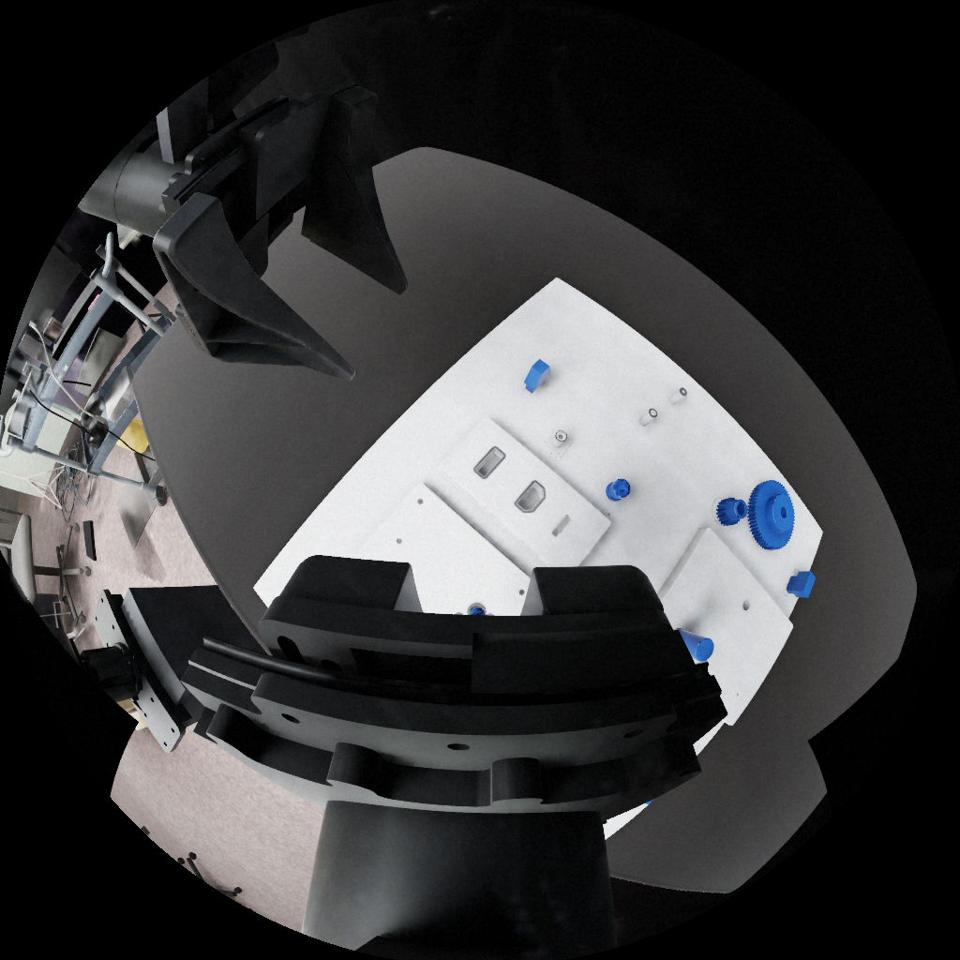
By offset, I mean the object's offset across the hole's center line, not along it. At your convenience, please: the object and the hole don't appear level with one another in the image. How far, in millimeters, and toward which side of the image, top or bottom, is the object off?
Toward the top, 5.0 mm
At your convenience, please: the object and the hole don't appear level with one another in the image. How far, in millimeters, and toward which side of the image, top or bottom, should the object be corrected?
Toward the bottom, 5.0 mm
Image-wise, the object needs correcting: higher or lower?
Lower
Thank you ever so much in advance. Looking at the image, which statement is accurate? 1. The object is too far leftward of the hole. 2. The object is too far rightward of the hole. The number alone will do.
2
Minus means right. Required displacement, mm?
1.2 mm
